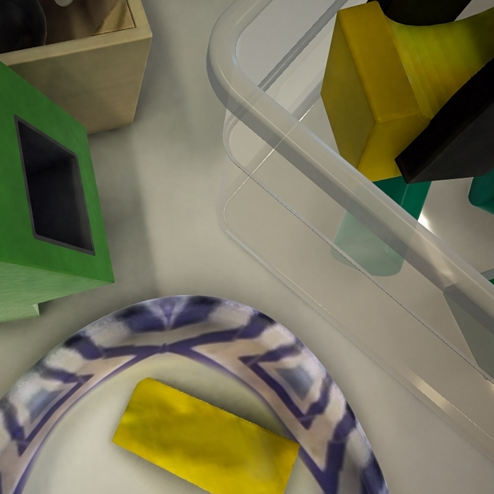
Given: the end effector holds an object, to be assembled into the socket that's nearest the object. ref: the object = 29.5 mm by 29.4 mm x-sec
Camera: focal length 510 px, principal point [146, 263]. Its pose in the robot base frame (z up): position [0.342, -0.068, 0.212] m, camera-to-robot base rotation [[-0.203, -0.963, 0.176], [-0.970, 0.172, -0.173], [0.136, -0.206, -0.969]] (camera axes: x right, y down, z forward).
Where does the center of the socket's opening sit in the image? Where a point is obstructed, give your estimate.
[58, 190]
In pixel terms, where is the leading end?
[343, 105]
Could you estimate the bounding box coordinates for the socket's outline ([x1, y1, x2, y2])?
[17, 119, 93, 251]
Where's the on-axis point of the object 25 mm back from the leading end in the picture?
[454, 78]
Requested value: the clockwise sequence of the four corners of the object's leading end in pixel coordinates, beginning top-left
[336, 8], [376, 121], [349, 187], [319, 93]
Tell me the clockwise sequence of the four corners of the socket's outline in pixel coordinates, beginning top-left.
[17, 119], [75, 157], [93, 251], [35, 234]
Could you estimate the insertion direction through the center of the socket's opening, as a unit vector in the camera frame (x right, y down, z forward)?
[-0.91, 0.25, 0.32]
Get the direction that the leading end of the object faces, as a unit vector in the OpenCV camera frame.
[-0.97, 0.20, 0.13]
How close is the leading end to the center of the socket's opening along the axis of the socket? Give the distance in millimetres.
75.4 mm
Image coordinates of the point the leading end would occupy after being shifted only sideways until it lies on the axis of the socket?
[342, 93]
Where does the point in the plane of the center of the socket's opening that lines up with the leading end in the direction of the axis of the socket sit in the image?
[66, 198]
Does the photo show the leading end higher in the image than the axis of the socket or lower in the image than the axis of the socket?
lower
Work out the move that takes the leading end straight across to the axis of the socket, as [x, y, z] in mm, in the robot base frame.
[1.2, 2.1, 3.7]
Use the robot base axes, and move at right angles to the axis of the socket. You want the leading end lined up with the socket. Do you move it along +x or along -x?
+x
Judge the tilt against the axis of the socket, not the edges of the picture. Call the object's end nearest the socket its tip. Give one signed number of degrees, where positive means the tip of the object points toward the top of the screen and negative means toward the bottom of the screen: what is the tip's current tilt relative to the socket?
6
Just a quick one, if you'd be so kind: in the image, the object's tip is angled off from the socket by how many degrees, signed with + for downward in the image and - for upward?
-6°
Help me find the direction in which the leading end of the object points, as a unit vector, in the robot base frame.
[0.03, 0.95, -0.30]
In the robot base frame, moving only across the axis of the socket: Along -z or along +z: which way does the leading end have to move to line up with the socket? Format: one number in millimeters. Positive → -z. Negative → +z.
-3.7
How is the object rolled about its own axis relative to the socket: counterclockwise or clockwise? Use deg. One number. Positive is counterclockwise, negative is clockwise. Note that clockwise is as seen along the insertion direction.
-9
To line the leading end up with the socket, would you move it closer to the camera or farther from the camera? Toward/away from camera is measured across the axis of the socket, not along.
closer
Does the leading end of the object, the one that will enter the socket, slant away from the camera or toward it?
toward
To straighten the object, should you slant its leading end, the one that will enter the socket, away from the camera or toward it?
away
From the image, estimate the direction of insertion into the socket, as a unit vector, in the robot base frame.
[0.00, 0.87, -0.48]
